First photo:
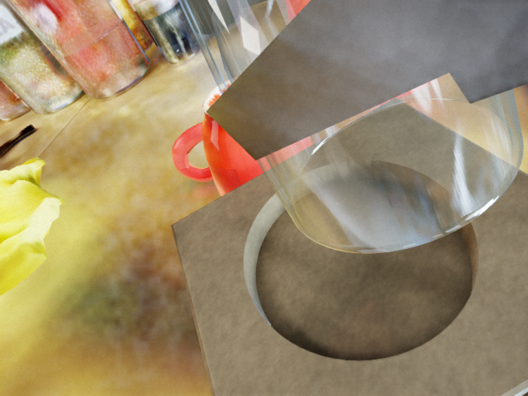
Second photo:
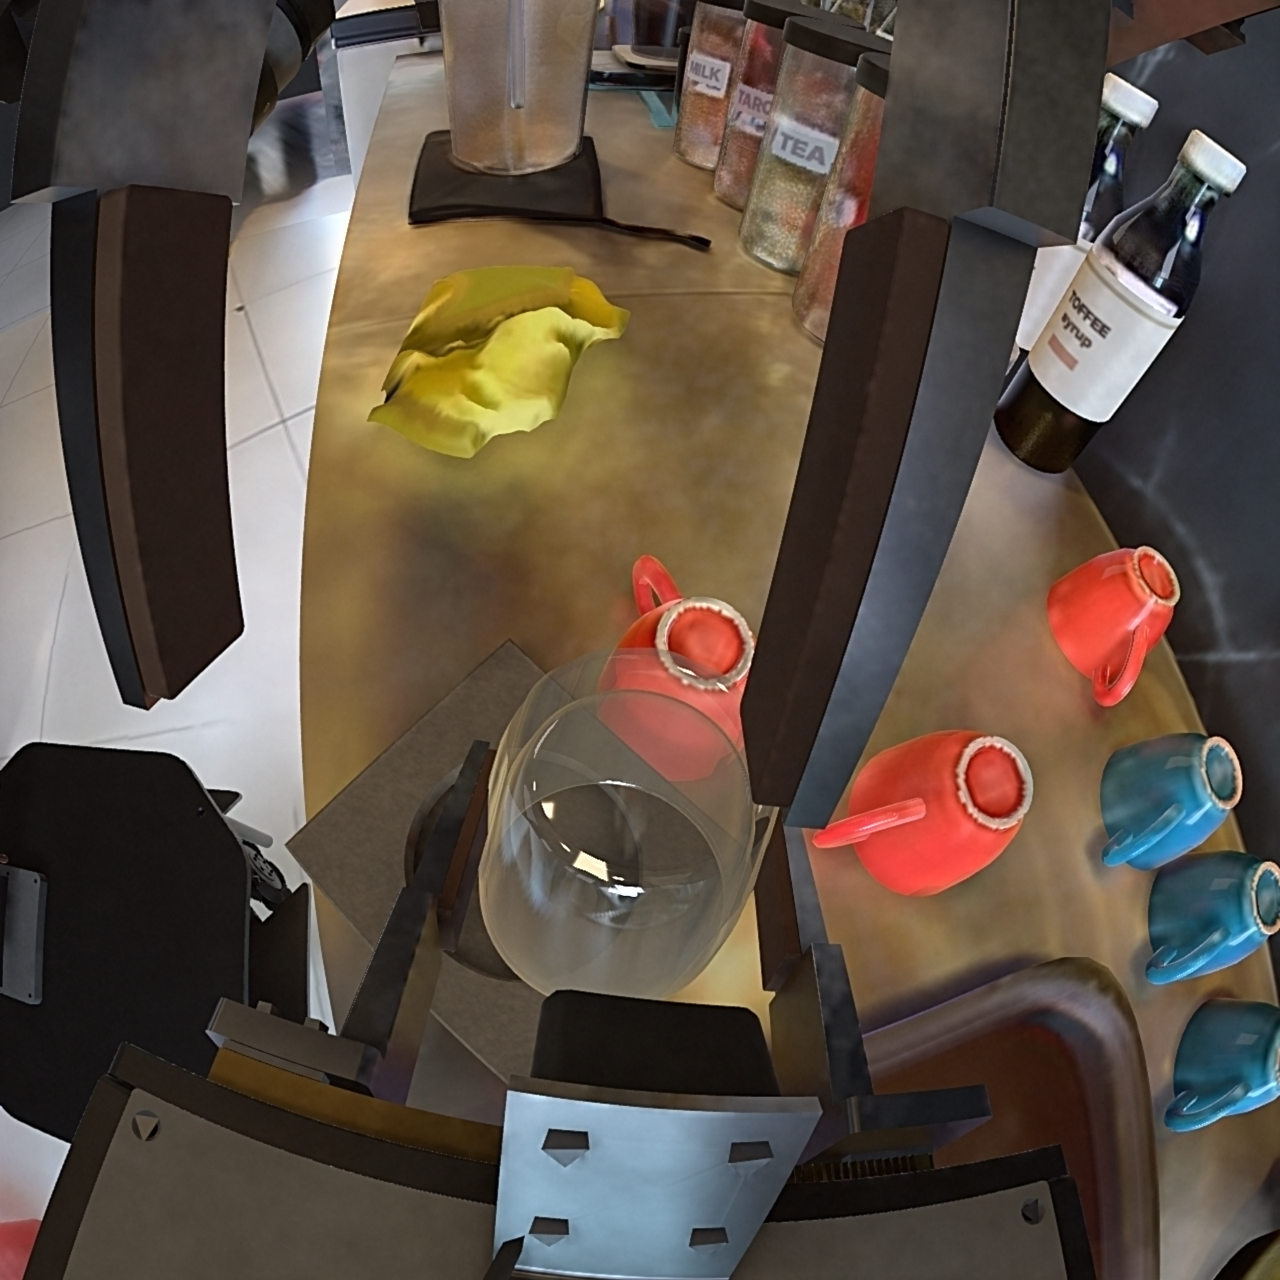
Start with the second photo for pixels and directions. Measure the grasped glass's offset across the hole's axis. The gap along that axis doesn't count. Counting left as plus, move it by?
25.8 mm

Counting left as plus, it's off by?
-25.8 mm

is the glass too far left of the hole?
no

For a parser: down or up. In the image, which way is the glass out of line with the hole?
down

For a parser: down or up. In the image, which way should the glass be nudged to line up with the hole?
up

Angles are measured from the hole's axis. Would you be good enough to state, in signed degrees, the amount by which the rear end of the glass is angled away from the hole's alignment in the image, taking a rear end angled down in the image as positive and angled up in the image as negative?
-14.0°

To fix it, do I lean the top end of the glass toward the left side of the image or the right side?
Left side

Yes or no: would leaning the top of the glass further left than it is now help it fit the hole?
yes

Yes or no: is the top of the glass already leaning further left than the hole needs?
no
